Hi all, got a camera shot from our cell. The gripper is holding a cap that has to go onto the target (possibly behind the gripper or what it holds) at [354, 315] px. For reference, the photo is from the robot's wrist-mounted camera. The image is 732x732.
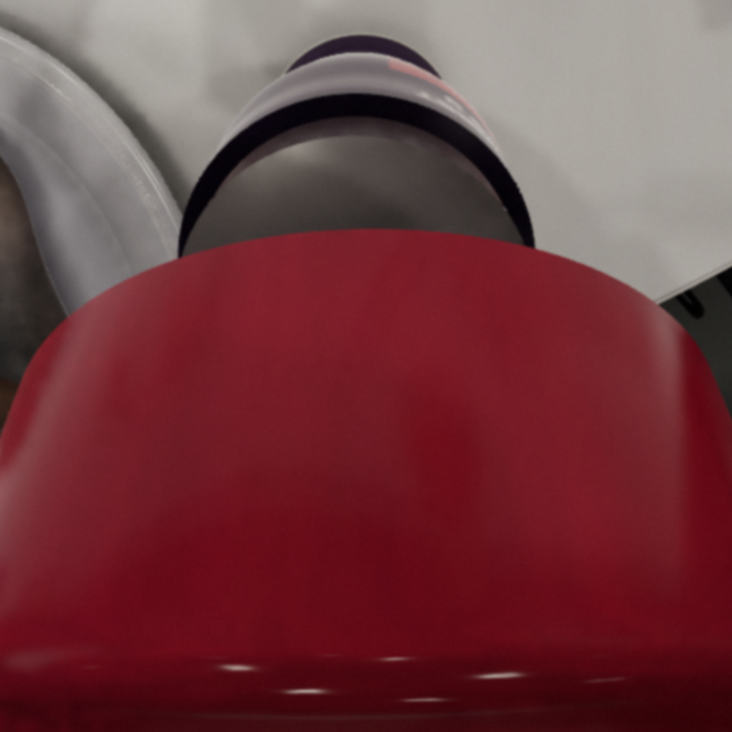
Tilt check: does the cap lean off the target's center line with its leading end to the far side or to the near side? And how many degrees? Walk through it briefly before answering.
Leading end at (368, 507)
10 mm back along its center line: (370, 636)
If it were straight, that would be at (368, 614)
The difference has a component of 26.4 px to the far side
At about 9.17 px/mm, that's 26.4 / 9.17 = 2.9 mm
Its tail end leans asin(2.9 / 10) = 17° that way, so its leading end points to the near side
So: 17° to the near side
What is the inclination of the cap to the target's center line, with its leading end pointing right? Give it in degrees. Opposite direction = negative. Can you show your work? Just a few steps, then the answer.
Leading end at (368, 507)
10 mm back along its center line: (370, 636)
If it were straight, that would be at (368, 614)
The difference has a component of 2.8 px right
At about 16.16 px/mm, that's 2.8 / 16.16 = 0.2 mm
Its tail end leans asin(0.2 / 10) = 1° that way, so its leading end points left
So: -1
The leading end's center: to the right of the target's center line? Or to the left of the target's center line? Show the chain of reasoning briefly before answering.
Leading end at (368, 507), target at (354, 315)
Gap along the axis ≈ 33.9 mm
Pushed straight on, it lands at (367, 301)
Its miss has a component of 12.6 px right
Scale that way ≈ 8.72 px/mm
Offset = 12.6 / 8.72 = 1.4 mm
So: Right
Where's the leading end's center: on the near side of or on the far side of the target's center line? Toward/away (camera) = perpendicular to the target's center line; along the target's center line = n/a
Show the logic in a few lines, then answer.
Leading end at (368, 507), target at (354, 315)
Gap along the axis ≈ 33.9 mm
Pushed straight on, it lands at (367, 301)
Its miss has a component of 13.9 px to the near side
Scale that way ≈ 7.77 px/mm
Offset = 13.9 / 7.77 = 1.8 mm
So: Near side
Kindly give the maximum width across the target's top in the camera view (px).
358
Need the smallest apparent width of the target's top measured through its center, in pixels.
316
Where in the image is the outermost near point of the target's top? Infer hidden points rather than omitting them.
(357, 134)
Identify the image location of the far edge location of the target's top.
(353, 458)
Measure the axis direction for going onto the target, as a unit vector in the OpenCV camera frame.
[0.00, -0.32, 0.95]
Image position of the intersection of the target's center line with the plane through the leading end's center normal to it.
(347, 524)
